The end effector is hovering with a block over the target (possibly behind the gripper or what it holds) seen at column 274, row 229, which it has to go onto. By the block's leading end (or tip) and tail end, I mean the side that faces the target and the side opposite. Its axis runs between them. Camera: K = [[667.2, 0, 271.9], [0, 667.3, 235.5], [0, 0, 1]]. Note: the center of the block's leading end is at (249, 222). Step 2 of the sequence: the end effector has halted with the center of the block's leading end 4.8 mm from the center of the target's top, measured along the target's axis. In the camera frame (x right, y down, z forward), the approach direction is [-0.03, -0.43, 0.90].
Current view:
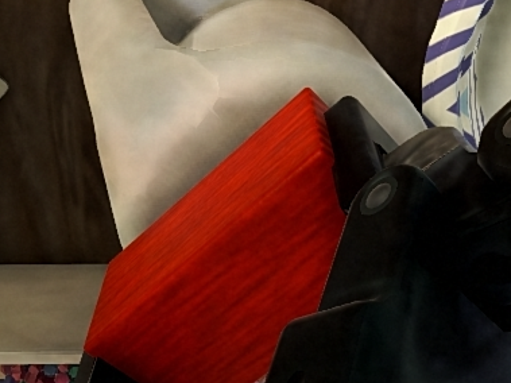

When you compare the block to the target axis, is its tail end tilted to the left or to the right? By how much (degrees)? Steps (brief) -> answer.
Leading end at (249, 222)
20 mm back along its center line: (249, 276)
If it were straight, that would be at (248, 266)
The difference has a component of 0.5 px to the right
At about 5.21 px/mm, that's 0.5 / 5.21 = 0.1 mm
Its tail end leans asin(0.1 / 20) = 0° that way
Answer: 0 degrees
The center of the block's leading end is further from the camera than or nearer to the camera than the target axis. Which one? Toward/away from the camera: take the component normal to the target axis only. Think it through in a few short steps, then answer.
Leading end at (249, 222), target at (274, 229)
Gap along the axis ≈ 4.8 mm
Pushed straight on, it lands at (249, 214)
Its miss has a component of 16.5 px nearer to the camera
Scale that way ≈ 4.03 px/mm
Offset = 16.5 / 4.03 = 4.1 mm
Answer: nearer
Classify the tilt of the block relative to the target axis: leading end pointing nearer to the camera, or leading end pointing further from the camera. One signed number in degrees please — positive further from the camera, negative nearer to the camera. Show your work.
Leading end at (249, 222)
20 mm back along its center line: (249, 276)
If it were straight, that would be at (248, 266)
The difference has a component of 10.5 px further from the camera
At about 4.57 px/mm, that's 10.5 / 4.57 = 2.3 mm
Its tail end leans asin(2.3 / 20) = 7° that way, so its leading end points nearer to the camera
Answer: -7
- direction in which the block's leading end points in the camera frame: [-0.03, -0.53, 0.84]
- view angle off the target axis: 25 degrees
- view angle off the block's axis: 31 degrees
